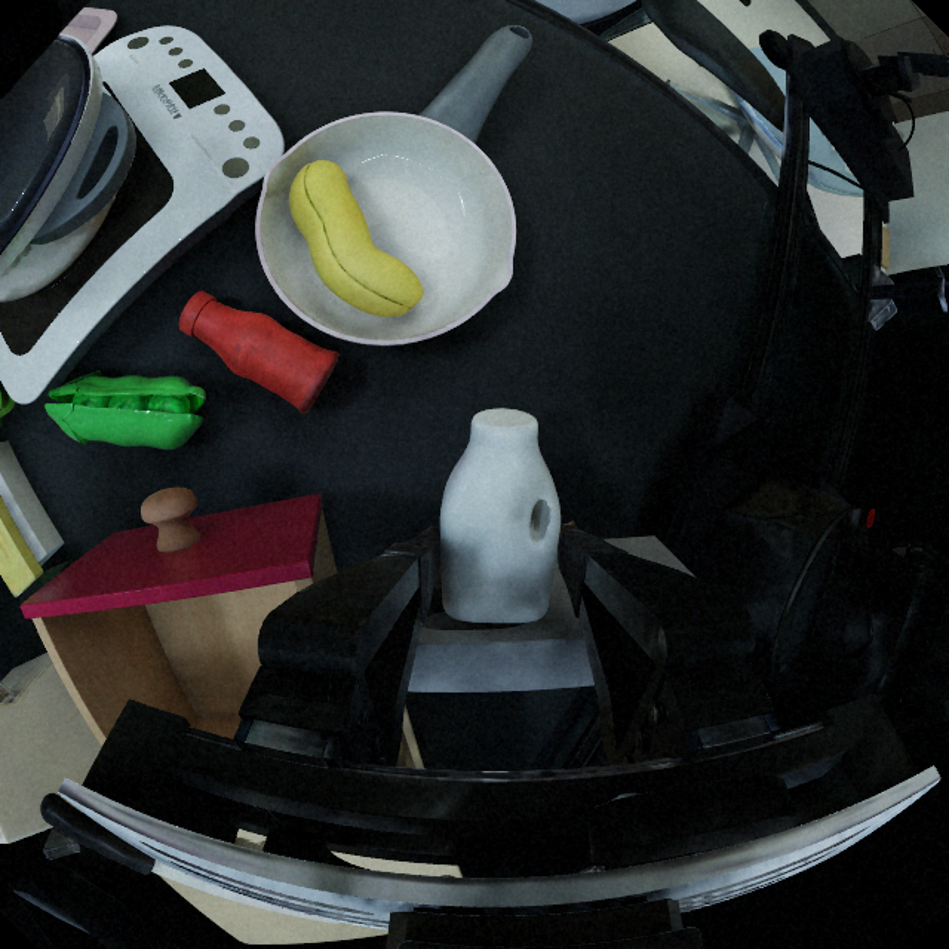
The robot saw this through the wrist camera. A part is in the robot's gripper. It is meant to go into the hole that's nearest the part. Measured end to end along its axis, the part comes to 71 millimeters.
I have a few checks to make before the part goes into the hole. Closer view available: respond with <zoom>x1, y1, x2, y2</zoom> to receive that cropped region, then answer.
<zoom>340, 370, 660, 690</zoom>
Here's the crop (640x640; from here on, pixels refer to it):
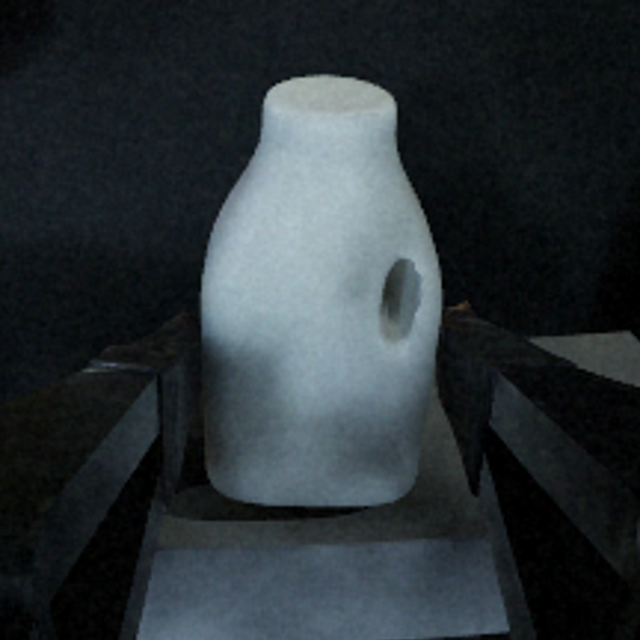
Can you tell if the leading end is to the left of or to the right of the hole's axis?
right
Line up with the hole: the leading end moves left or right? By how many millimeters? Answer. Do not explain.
8.8 mm left
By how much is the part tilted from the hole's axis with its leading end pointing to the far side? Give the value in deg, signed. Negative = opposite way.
+15
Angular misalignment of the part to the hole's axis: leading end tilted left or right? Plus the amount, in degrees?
3° left
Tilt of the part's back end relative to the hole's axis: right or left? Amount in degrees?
3° right
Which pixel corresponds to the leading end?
[311, 453]
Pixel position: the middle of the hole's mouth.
[266, 473]
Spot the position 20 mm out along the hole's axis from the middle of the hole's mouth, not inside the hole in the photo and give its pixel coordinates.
[261, 379]
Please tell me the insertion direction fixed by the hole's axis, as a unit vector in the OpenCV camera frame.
[0.05, 0.98, 0.21]
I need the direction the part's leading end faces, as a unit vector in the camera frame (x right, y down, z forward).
[-0.02, 0.89, 0.46]
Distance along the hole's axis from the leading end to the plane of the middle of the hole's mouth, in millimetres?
4.8 mm
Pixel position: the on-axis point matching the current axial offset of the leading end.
[264, 452]
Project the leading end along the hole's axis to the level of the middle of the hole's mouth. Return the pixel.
[311, 475]
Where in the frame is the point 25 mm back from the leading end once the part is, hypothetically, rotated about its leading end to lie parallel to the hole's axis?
[306, 330]
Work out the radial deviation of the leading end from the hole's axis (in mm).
8.9
